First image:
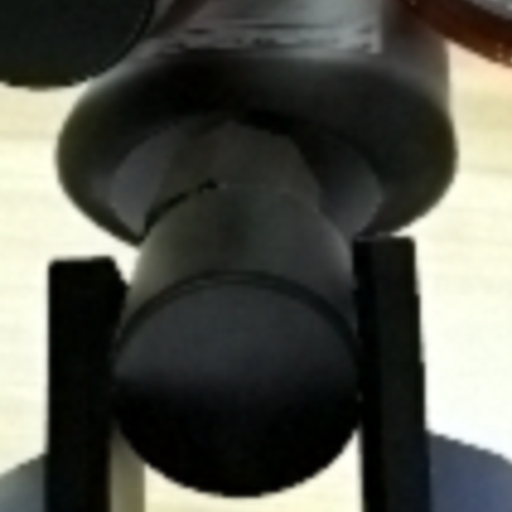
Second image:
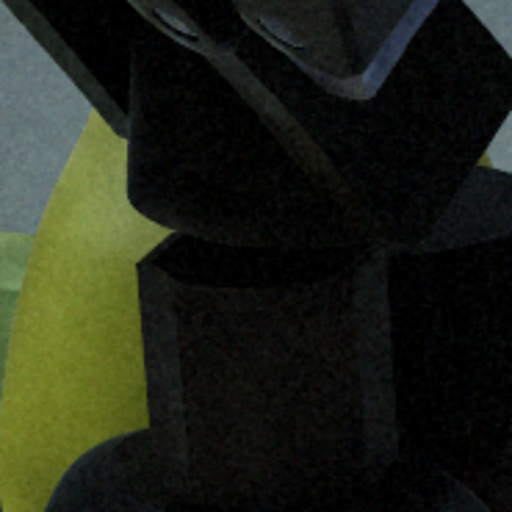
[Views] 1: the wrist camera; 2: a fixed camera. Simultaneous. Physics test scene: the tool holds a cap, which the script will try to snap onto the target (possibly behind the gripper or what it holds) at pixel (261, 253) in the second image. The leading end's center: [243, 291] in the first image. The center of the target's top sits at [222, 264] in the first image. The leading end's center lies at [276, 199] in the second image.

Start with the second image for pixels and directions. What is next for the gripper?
Tilt the cap's tail end 6 degrees left, pivoting on its leading end. Shift the cap 2.0 mm left and 3.3 mm away from the camera. Then guide it straight on.
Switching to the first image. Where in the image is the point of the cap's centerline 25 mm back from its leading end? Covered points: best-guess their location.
[237, 385]
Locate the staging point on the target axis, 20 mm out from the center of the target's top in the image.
[200, 338]
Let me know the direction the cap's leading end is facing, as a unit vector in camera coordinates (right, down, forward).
[0.06, -0.40, 0.91]
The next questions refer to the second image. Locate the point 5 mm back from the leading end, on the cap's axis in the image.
[278, 152]
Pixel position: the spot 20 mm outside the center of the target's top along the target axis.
[247, 65]
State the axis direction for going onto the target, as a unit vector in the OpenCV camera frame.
[0.08, 0.95, 0.30]
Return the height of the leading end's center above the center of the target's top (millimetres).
6.7 mm
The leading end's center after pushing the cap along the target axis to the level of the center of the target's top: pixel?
[281, 262]
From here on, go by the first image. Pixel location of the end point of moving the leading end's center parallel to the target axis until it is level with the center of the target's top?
[249, 268]
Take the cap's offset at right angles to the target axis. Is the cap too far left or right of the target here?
right
